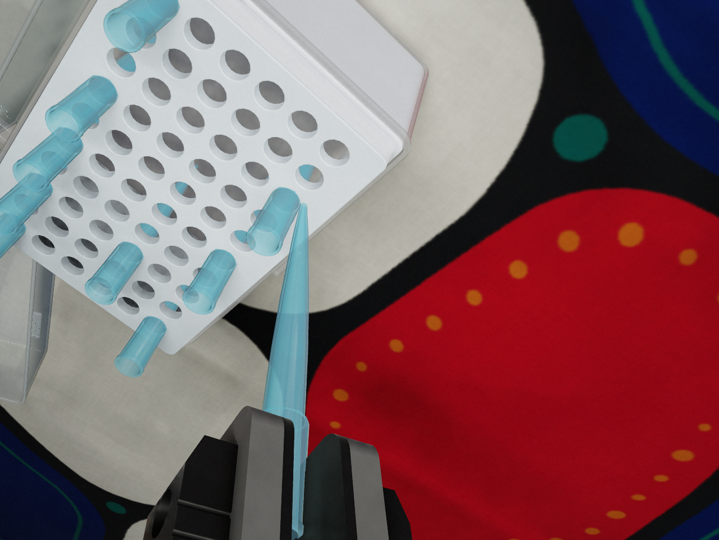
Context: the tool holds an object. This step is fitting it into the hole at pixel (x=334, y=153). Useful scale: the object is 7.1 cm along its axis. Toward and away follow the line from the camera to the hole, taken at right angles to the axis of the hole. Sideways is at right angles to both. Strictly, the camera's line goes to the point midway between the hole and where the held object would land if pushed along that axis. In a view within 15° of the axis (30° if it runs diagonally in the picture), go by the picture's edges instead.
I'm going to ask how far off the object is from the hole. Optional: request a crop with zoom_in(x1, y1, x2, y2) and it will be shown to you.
zoom_in(150, 100, 410, 360)
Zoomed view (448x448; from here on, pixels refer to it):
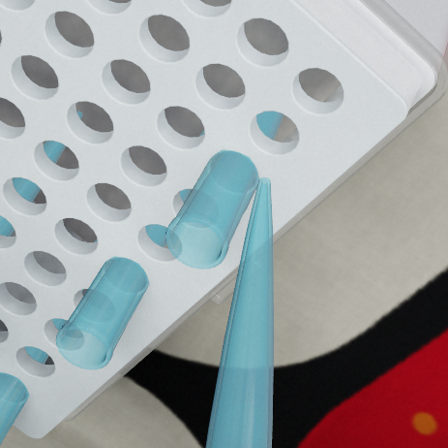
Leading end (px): (264, 181)
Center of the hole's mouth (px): (317, 92)
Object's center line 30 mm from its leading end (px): (246, 371)
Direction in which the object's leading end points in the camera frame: [0.01, -0.74, 0.67]
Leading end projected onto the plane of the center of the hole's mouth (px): (322, 63)
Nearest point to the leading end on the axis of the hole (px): (259, 212)
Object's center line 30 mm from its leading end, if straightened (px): (188, 337)
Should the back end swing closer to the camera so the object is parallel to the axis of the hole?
Yes
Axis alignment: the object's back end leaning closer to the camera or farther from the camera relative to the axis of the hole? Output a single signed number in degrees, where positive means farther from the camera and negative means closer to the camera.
4
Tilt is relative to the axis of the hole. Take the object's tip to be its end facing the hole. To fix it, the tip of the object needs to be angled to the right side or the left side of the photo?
It needs to be angled to the right side.
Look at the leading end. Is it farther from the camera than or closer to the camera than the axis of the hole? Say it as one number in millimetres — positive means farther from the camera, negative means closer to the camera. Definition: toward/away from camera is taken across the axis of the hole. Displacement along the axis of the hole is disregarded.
-4.7
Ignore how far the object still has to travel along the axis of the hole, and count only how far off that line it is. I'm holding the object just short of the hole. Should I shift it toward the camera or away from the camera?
I should shift it away from the camera.
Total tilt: 14 degrees
